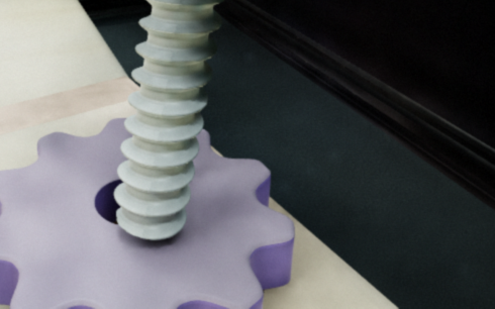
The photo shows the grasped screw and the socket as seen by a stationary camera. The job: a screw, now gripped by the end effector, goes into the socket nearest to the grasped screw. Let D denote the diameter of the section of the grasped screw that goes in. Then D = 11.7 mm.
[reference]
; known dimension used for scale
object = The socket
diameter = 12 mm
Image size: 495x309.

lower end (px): (149, 221)
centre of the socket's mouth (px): (130, 200)
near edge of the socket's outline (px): (130, 225)
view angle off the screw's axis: 55°
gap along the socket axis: 0.13 cm
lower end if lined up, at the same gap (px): (130, 193)
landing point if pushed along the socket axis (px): (149, 228)

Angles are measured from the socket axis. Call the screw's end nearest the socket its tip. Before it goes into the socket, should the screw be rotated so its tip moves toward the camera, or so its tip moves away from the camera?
It should be rotated so its tip moves away from the camera.

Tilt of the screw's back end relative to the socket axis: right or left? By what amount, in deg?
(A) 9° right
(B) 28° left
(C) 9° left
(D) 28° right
A

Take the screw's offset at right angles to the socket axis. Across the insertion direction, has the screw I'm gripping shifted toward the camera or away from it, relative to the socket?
It has shifted toward the camera.

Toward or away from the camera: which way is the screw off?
Toward the camera
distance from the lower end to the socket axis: 0.74 cm
